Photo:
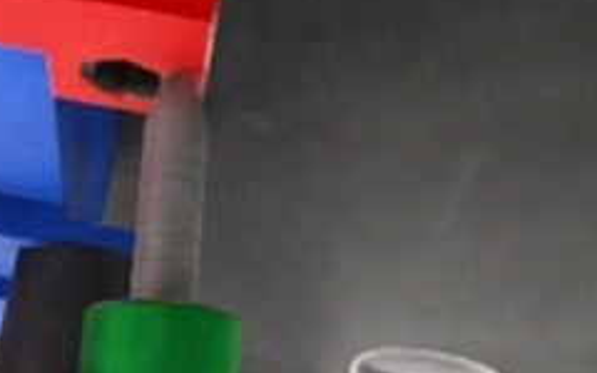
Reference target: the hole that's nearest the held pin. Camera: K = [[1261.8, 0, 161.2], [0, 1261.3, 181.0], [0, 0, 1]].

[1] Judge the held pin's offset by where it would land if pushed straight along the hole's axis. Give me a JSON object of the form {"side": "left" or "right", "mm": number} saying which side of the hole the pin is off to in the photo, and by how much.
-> {"side": "right", "mm": 5.4}
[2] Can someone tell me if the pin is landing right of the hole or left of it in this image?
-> It's landing right of it.
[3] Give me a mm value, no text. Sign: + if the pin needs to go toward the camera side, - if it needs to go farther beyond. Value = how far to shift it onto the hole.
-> -5.2
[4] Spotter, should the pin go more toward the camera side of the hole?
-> No
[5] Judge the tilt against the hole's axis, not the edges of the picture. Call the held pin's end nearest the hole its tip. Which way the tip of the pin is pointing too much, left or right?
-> It points too much to the left.
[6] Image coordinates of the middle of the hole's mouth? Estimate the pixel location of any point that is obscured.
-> (124, 80)
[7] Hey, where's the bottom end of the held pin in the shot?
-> (180, 76)
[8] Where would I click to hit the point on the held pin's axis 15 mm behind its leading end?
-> (169, 222)
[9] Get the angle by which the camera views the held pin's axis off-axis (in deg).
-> 66
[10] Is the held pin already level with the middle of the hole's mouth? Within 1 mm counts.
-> yes
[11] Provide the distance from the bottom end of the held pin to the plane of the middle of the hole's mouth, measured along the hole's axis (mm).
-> 0.6
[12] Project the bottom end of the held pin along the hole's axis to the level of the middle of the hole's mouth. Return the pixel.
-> (181, 70)
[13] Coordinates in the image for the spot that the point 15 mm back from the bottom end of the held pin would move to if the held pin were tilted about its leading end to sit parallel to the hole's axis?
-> (152, 220)
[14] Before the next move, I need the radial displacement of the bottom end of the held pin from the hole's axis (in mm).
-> 7.5
